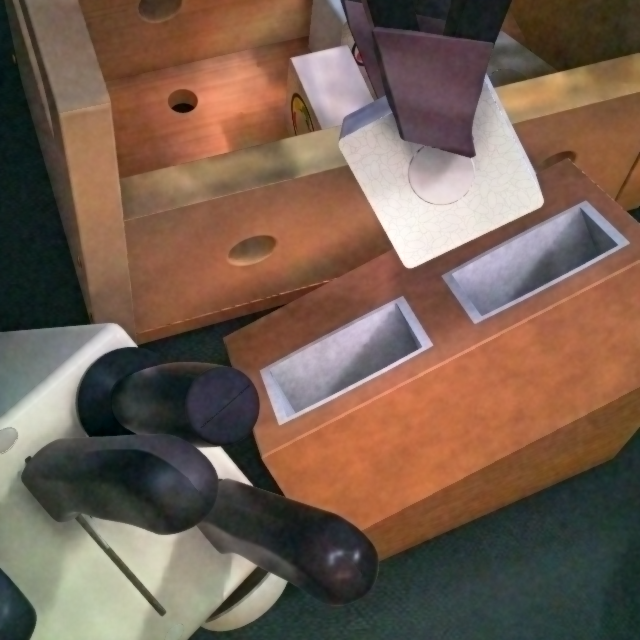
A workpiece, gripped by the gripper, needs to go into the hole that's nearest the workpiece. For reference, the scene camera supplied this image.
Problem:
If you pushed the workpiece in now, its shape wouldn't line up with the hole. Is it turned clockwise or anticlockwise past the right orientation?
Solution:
It's turned clockwise past it.
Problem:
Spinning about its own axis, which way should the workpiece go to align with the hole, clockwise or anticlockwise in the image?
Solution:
It should go anticlockwise.
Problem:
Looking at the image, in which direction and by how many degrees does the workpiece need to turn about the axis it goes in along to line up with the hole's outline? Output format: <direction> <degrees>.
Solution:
counterclockwise 13
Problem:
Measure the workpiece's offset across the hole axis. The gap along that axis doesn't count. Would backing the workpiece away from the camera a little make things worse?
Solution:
No
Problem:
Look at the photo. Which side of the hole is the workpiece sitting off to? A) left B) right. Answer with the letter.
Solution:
A
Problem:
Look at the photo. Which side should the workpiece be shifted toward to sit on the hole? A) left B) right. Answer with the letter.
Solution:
B
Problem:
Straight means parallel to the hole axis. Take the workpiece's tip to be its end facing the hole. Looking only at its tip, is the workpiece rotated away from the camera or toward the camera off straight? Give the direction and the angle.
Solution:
Toward the camera, 13°
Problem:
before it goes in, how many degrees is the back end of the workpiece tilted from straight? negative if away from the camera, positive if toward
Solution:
-13°
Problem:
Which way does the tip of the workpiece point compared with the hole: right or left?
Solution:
Right
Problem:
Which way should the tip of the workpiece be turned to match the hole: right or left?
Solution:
Left
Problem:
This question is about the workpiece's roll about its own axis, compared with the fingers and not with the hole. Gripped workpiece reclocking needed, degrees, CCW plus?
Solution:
+8°
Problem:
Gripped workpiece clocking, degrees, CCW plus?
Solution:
-8°
